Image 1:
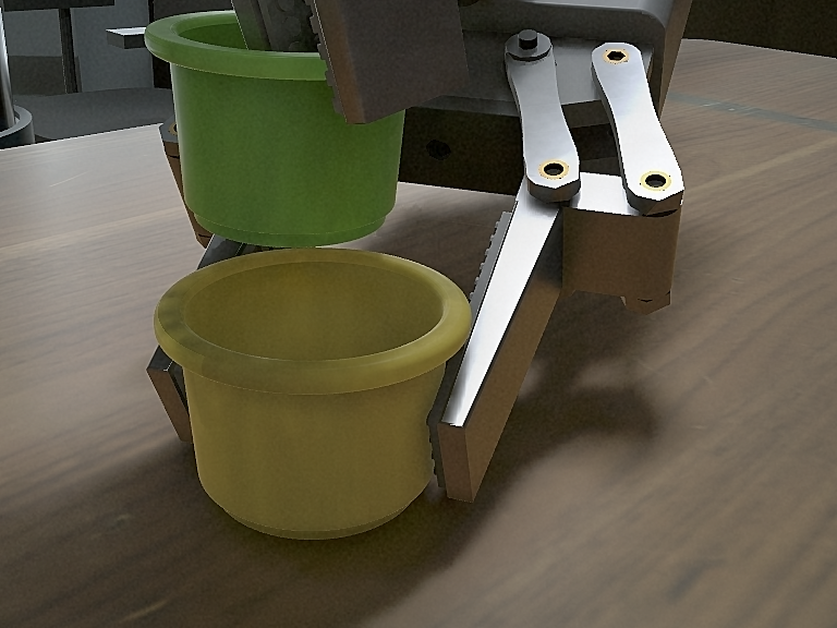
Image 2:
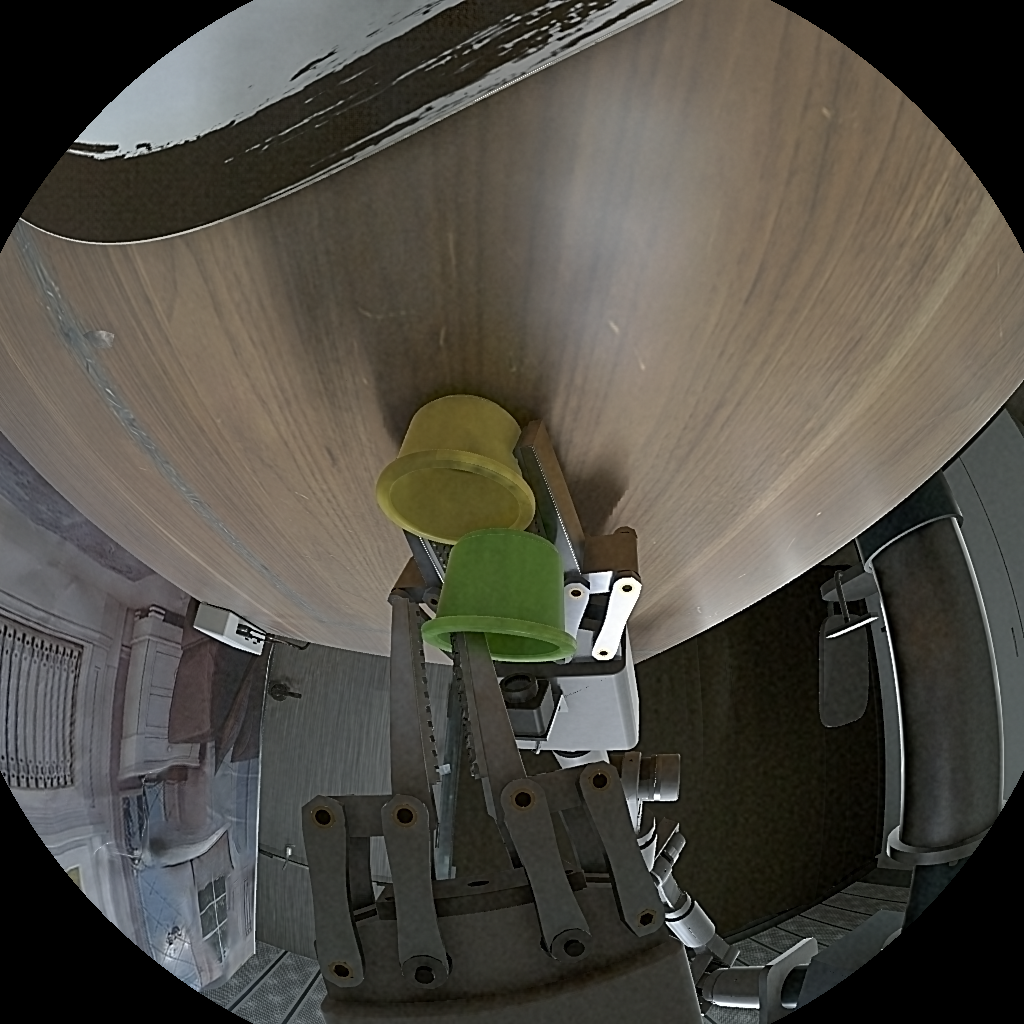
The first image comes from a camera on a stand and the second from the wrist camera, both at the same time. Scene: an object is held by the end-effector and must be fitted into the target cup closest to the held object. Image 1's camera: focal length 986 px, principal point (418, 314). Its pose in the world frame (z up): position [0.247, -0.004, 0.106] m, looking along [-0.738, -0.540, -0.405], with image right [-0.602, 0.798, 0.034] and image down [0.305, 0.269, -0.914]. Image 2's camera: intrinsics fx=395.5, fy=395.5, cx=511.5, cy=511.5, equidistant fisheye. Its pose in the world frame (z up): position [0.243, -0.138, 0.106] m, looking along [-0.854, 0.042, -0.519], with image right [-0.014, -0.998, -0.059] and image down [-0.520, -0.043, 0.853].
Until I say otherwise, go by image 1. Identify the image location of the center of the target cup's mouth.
(314, 300)
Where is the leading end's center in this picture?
(291, 214)
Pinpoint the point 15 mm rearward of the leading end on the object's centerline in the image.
(291, 137)
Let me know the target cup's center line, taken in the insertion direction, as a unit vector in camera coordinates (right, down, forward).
[-0.03, 0.91, 0.40]
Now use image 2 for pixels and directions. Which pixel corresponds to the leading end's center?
(507, 552)
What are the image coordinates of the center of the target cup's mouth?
(453, 509)
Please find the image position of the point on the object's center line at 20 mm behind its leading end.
(501, 606)
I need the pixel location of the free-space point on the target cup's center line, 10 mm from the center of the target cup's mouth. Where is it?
(449, 536)
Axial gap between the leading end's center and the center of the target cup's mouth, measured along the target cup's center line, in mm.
8 mm
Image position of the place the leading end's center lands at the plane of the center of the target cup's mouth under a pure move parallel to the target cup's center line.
(508, 531)
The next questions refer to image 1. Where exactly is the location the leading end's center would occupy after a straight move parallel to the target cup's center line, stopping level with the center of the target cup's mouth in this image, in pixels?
(292, 255)
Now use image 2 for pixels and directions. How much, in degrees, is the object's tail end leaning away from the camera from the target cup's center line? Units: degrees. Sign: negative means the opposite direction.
0
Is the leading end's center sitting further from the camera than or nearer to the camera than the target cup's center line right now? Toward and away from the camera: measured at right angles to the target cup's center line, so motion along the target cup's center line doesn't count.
Further
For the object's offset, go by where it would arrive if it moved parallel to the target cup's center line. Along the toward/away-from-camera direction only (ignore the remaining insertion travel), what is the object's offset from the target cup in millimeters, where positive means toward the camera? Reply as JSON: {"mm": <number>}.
{"mm": -11}
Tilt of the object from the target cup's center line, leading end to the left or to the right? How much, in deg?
1° right
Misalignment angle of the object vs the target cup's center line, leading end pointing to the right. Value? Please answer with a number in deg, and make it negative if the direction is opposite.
1
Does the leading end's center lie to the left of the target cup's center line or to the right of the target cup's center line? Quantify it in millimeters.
20 mm right
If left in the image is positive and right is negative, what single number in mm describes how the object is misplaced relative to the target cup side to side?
-20 mm
